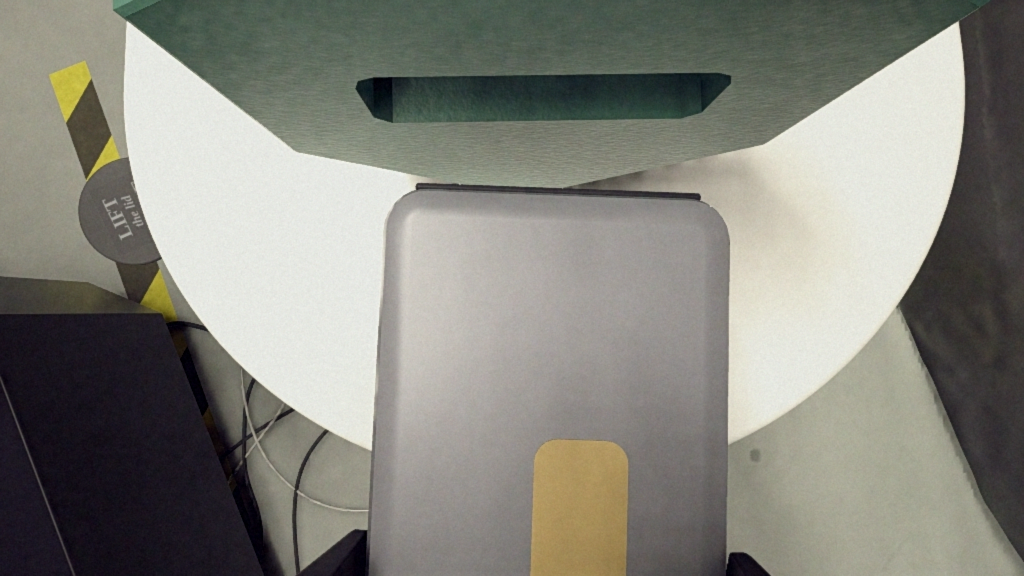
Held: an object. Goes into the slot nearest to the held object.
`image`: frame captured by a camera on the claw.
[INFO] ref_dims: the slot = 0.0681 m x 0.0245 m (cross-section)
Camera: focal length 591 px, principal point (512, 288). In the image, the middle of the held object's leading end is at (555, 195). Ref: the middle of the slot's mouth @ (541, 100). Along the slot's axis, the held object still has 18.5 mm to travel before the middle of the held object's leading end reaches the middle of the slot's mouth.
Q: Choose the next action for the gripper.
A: Tilt the object's rear end 3.2 degrees right and 2.0 degrees away from the camera, pivoting on its leading end. Move the object 2 mm left. Then push it straight in.
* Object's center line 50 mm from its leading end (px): (547, 460)
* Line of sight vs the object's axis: 76.9 degrees
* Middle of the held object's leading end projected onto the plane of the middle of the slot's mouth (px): (553, 101)
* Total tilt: 3.8 degrees
